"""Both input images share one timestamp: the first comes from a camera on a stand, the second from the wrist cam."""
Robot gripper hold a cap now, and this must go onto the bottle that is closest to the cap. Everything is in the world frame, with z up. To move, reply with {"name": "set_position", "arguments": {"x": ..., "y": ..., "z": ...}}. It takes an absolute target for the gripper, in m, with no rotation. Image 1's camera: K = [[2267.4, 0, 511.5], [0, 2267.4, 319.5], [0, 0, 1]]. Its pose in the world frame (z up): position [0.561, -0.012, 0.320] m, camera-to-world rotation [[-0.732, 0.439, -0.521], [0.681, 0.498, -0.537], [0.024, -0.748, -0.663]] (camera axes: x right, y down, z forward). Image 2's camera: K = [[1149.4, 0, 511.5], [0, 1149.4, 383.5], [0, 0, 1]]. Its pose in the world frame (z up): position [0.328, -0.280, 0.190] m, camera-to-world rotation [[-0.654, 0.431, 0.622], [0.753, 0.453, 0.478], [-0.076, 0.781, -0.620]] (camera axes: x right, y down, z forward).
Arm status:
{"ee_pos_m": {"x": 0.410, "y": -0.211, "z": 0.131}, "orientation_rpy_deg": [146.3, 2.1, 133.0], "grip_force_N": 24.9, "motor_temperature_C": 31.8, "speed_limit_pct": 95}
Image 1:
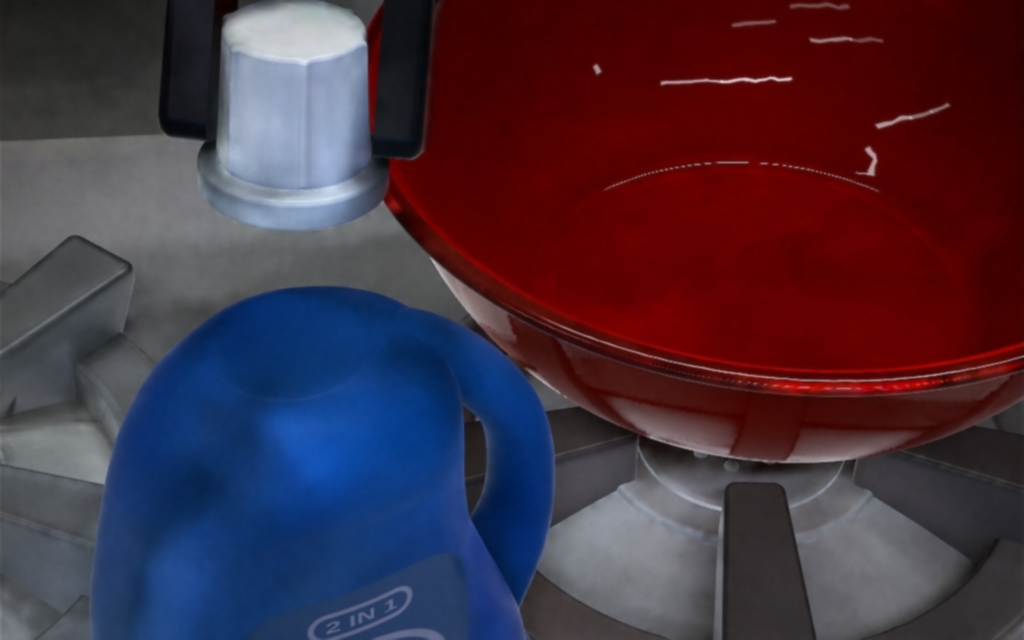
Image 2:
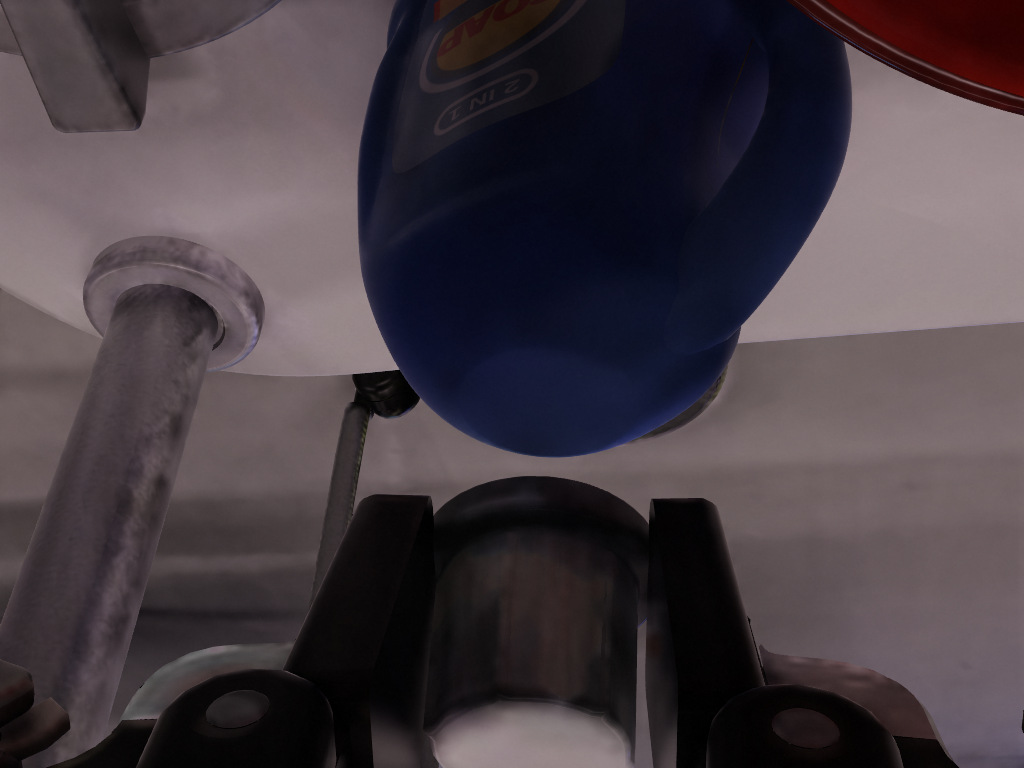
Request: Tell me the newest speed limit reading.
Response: 95%

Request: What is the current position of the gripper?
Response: {"x": 0.410, "y": -0.211, "z": 0.131}

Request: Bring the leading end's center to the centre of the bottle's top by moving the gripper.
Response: {"name": "set_position", "arguments": {"x": 0.414, "y": -0.208, "z": 0.106}}
